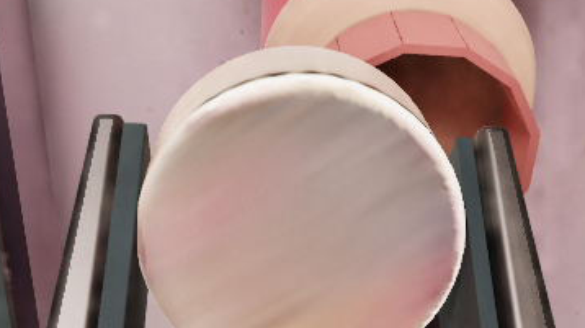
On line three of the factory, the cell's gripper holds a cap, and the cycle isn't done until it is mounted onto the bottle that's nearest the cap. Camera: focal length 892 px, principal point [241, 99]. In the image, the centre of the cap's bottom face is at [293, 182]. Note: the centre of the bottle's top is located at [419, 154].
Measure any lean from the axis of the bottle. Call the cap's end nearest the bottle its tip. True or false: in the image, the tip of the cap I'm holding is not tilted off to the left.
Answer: False
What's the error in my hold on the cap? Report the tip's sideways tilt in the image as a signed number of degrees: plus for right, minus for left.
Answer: -2°
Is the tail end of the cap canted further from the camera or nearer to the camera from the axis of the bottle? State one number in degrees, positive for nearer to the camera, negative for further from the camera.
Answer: +6
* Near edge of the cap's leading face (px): [264, 46]
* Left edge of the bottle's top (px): [302, 175]
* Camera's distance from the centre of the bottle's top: 13.5 cm
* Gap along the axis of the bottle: 6.0 mm
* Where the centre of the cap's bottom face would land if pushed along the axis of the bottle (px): [292, 163]
